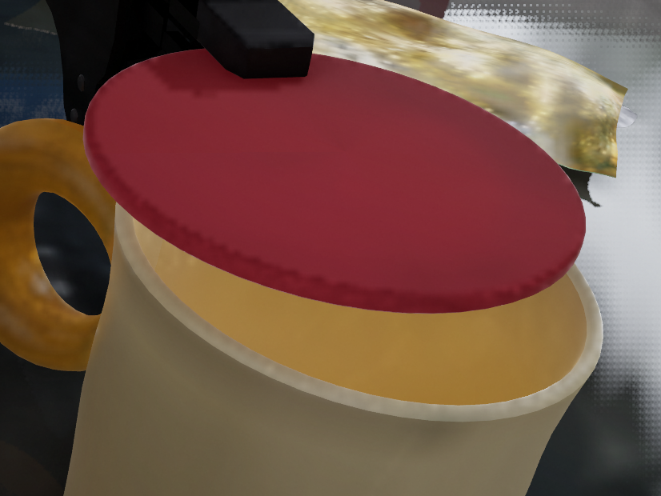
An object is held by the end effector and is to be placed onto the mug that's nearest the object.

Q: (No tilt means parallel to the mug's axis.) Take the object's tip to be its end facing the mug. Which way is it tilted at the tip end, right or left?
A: right
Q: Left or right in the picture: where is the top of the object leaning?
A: Left
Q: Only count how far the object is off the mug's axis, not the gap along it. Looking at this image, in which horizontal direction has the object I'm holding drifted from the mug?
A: To the left.
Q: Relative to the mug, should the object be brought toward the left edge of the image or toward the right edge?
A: It should be brought toward the right edge.
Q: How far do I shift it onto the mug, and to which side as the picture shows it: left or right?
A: 9.6 mm to the right
